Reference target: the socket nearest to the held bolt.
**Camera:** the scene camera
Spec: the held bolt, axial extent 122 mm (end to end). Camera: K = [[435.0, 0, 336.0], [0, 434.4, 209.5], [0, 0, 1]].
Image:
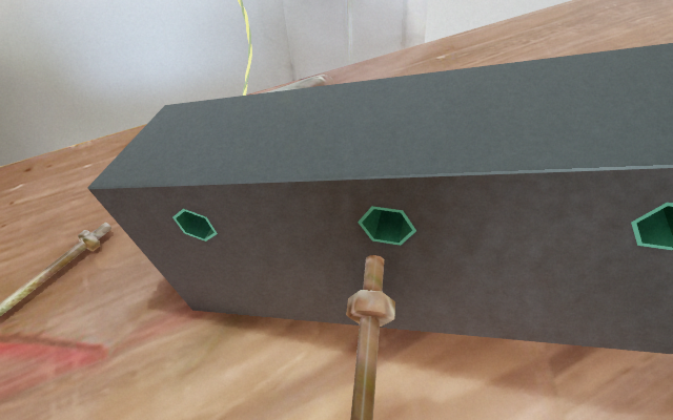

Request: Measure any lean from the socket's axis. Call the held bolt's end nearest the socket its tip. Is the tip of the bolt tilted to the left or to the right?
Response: The tip is tilted to the left.
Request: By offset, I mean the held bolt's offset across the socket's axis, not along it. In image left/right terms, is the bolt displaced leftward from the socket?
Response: Yes
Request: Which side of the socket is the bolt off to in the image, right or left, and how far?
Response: Left, 0.9 mm
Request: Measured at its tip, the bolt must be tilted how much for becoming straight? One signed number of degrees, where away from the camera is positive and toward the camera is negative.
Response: +9°
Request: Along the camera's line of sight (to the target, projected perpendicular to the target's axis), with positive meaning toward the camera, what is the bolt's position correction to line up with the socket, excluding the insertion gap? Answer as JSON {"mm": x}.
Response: {"mm": -4.8}
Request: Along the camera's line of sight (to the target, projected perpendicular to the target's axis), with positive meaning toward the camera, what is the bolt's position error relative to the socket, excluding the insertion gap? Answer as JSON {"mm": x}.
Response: {"mm": 4.8}
